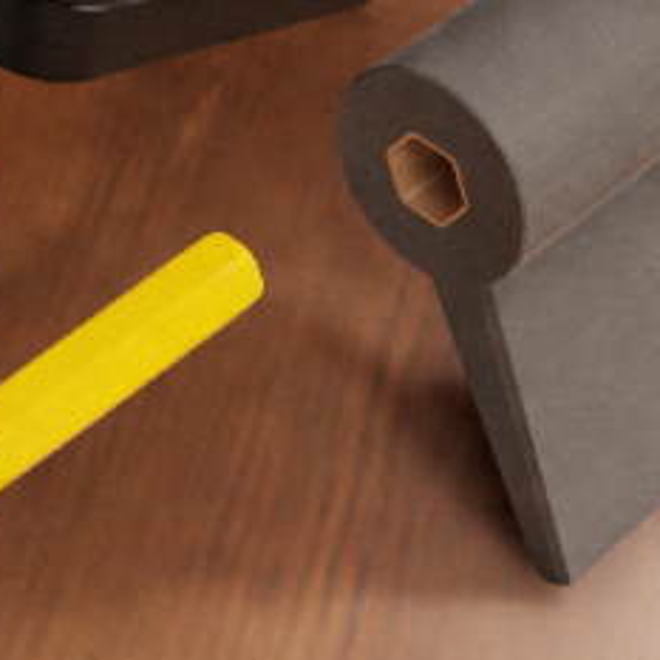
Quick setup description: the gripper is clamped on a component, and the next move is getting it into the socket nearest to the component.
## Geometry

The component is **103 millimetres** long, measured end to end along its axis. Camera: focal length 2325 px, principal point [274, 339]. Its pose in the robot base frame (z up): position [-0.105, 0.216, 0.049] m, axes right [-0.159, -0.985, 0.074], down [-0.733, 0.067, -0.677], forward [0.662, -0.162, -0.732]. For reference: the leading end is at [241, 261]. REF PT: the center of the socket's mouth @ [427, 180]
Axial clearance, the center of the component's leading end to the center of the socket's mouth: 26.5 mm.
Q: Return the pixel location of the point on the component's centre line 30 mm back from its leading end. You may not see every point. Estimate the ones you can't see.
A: [44, 405]

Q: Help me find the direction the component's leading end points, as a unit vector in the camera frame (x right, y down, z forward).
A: [0.68, -0.52, 0.52]

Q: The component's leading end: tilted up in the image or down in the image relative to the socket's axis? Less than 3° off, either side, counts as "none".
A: none

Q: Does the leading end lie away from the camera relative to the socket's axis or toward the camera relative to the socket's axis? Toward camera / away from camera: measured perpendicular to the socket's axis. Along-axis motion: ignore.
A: away

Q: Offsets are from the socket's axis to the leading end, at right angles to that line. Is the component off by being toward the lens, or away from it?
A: Away from the lens, 1.6 mm.

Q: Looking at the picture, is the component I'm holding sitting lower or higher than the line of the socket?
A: higher

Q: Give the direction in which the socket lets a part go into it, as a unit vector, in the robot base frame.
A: [0.61, -0.79, 0.00]

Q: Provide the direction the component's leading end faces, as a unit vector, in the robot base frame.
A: [0.62, -0.79, 0.02]
